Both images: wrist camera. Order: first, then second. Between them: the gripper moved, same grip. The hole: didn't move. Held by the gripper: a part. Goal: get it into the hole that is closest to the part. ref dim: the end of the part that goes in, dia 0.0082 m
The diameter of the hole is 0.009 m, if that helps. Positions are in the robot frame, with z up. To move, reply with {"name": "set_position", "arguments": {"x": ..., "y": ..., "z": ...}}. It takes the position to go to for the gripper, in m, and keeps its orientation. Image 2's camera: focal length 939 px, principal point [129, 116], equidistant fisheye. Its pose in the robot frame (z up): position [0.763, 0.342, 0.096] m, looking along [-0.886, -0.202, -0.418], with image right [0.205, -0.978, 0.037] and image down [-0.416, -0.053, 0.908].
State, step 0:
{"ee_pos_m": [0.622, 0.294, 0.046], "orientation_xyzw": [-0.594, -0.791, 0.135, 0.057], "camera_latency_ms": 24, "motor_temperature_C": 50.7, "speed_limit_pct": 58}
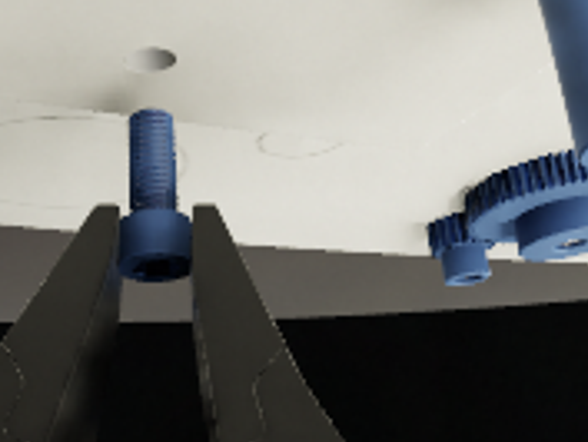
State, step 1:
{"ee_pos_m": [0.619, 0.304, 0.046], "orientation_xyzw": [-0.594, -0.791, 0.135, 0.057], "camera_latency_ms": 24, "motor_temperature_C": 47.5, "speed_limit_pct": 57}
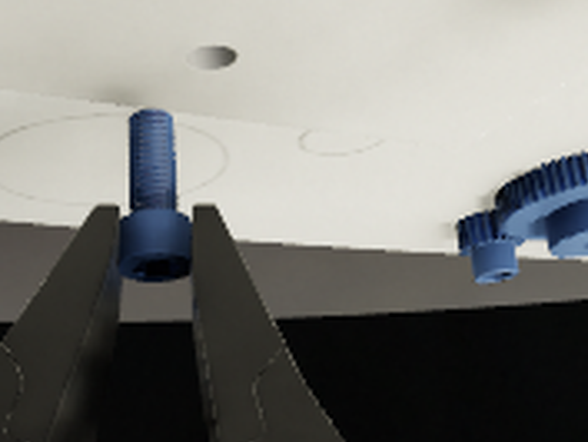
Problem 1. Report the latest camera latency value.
24 ms

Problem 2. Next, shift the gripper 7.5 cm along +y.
{"name": "set_position", "arguments": {"x": 0.619, "y": 0.379, "z": 0.046}}
